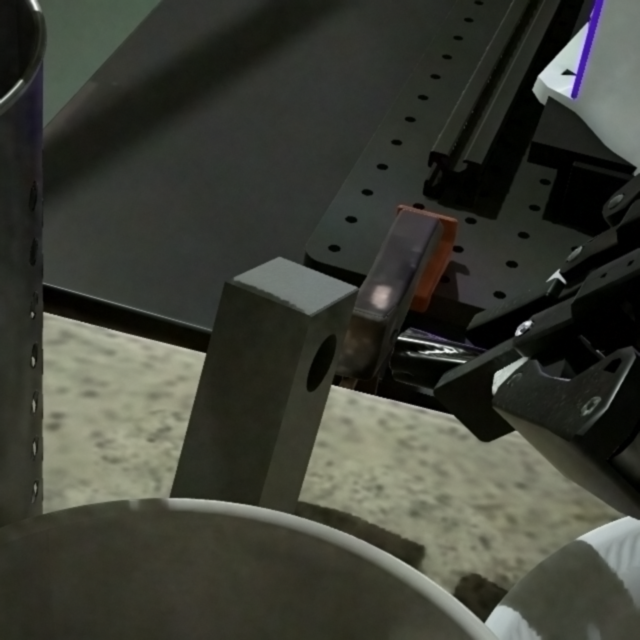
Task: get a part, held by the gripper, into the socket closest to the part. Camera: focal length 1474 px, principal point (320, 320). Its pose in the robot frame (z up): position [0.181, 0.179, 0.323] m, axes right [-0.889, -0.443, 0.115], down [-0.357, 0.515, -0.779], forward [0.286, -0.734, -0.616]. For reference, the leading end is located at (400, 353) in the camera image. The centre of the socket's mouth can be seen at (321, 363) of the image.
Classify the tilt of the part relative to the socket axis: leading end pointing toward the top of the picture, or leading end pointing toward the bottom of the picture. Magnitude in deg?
down, 5°

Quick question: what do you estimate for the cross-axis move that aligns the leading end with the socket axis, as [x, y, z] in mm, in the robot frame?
[0.0, 10.0, -5.9]

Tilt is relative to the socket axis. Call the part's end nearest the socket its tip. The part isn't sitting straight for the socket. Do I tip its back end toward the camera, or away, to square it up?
Away

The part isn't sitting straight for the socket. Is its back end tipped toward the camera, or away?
Toward

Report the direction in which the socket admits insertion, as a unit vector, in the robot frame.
[1.00, 0.00, 0.00]
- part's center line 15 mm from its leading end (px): (448, 367)

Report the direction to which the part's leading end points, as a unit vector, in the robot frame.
[0.98, -0.07, -0.17]

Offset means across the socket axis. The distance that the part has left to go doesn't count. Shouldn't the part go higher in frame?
No

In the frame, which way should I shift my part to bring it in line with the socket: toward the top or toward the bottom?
bottom
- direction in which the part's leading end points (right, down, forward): [-0.86, -0.25, 0.44]
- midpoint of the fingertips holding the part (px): (482, 377)

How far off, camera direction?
3.7 mm too far from the camera.
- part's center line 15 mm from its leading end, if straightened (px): (449, 372)
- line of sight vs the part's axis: 67°
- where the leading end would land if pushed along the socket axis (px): (339, 328)

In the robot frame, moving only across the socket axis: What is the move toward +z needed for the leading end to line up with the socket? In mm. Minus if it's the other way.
-5.9
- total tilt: 11°
